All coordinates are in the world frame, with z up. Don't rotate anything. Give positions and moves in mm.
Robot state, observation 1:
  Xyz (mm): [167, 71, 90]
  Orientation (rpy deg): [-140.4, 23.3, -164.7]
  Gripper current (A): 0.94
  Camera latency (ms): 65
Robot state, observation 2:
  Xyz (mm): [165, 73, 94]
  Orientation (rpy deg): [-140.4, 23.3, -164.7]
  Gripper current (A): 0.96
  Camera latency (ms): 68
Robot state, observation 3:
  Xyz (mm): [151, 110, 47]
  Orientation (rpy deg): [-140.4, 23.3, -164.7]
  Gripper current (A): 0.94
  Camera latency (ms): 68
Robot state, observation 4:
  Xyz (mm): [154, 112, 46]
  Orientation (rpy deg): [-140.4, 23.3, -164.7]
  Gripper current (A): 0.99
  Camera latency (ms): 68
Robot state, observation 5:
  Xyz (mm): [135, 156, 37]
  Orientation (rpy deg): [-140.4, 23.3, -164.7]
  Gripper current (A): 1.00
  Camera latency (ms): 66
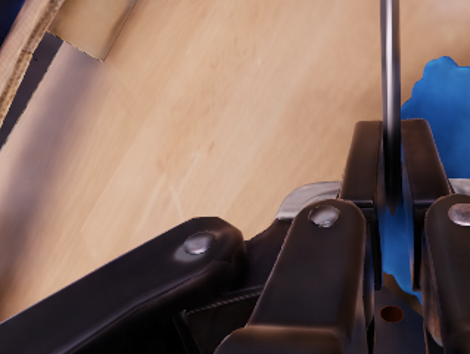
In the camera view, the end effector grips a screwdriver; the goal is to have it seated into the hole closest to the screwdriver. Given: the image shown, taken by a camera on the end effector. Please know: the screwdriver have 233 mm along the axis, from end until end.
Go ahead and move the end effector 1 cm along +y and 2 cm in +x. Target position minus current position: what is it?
[20, 10, 0]
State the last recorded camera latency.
66 ms
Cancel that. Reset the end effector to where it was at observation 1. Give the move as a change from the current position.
[32, -85, 53]
